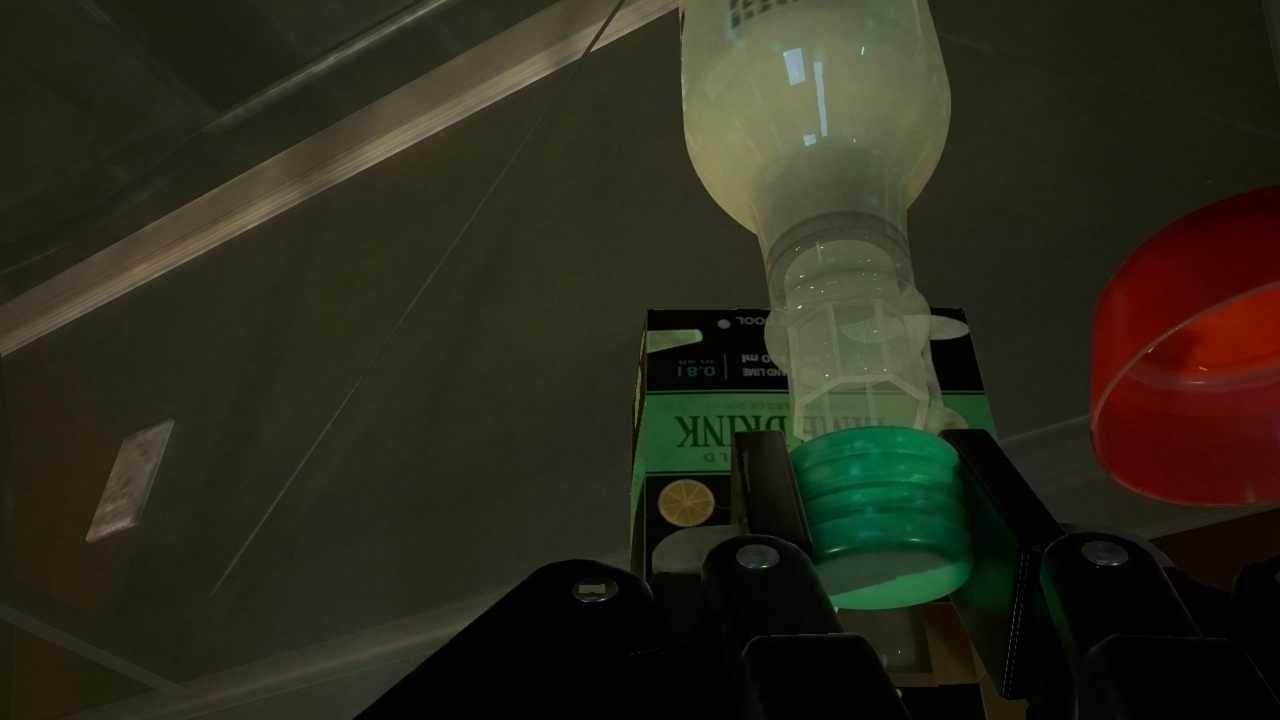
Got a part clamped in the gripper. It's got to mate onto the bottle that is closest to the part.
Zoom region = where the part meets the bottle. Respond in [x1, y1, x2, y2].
[730, 350, 1030, 650]
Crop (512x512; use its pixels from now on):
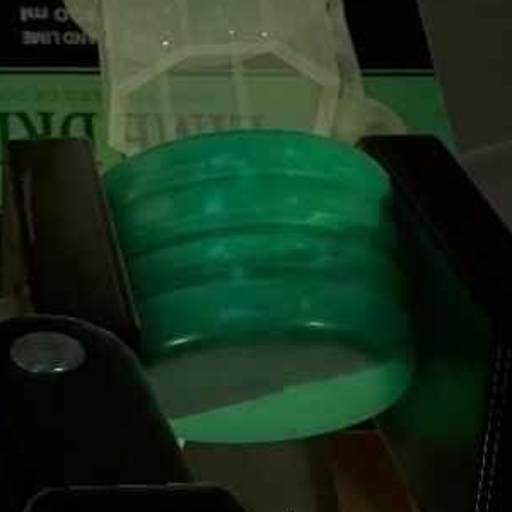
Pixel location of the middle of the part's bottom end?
(233, 195)
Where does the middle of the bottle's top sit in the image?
(221, 113)
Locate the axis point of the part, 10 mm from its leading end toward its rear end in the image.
(246, 306)
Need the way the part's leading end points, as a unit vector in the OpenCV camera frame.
[0.01, -0.85, 0.52]
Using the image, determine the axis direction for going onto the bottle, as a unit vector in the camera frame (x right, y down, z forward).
[0.01, -0.77, 0.64]
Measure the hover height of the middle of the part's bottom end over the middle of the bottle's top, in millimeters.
6.4
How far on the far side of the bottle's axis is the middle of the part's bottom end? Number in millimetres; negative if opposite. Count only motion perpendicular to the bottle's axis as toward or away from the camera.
2.9
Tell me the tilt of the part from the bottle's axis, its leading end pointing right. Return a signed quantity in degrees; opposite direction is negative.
2
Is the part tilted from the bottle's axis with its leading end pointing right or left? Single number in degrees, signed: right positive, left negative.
2
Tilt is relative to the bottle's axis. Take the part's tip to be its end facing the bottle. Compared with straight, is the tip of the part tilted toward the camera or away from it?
The tip is tilted 8° toward the camera.
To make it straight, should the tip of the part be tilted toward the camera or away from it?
The tip should be tilted 8° away from the camera.
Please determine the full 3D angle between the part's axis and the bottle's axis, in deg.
8
